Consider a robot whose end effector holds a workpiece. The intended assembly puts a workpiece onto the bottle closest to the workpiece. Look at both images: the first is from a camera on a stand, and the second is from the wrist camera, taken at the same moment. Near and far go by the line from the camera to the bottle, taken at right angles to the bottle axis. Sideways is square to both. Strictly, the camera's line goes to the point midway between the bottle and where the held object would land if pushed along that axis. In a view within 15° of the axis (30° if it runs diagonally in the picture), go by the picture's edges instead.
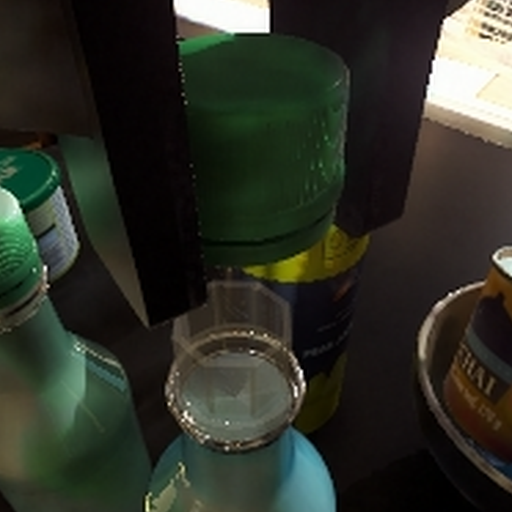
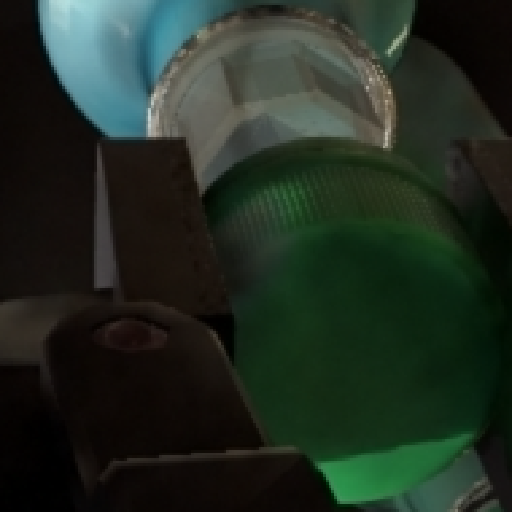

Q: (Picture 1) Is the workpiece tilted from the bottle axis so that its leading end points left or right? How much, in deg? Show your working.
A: Leading end at x=241, y=208
10 mm back along its center line: x=238, y=140
If it were straight, that would be at x=239, y=140
The difference has a component of 1.2 px left
At about 8.26 px/mm, that's 1.2 / 8.26 = 0.1 mm
Its back end leans asin(0.1 / 10) = 1° that way, so its leading end points right
Answer: 1° right
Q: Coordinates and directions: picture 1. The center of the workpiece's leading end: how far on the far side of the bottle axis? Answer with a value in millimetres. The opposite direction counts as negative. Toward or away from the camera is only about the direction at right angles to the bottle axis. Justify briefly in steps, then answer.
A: Picture 1: leading end at x=241, y=208, bottle at x=232, y=320
Picture 2: leading end at x=314, y=270, bottle at x=292, y=190
Let g be the gap along the axis, d the offset away from picture 1's camera, and s the offset to the right in picture 1
s ≈ 2.0 mm
In picture 1 it looks 15.0 mm out along the axis: 0.68 g + 0.74 d - 0.01 s = 15.0
In picture 2 it looks -0.5 mm across the axis (right is positive): -0.77 d - 0.64 s = -0.5
Solving: g = 23.2 mm, d = -1.0 mm
Answer: -1.0
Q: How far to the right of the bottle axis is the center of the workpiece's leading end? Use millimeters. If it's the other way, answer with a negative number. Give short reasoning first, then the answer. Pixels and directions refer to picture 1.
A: Leading end at x=241, y=208, bottle at x=232, y=320
Gap along the axis ≈ 23.3 mm
Pushed straight on, it lands at x=244, y=324
Its miss has a component of 12.3 px right
Scale that way ≈ 6.01 px/mm
Offset = 12.3 / 6.01 = 2.0 mm
Answer: +2.0
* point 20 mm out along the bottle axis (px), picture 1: x=227, y=223
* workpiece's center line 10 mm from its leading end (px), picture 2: x=333, y=321
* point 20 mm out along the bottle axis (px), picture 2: x=322, y=274
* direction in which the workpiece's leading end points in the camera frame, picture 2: [0.01, -0.41, 0.91]
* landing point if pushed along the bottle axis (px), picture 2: x=280, y=172
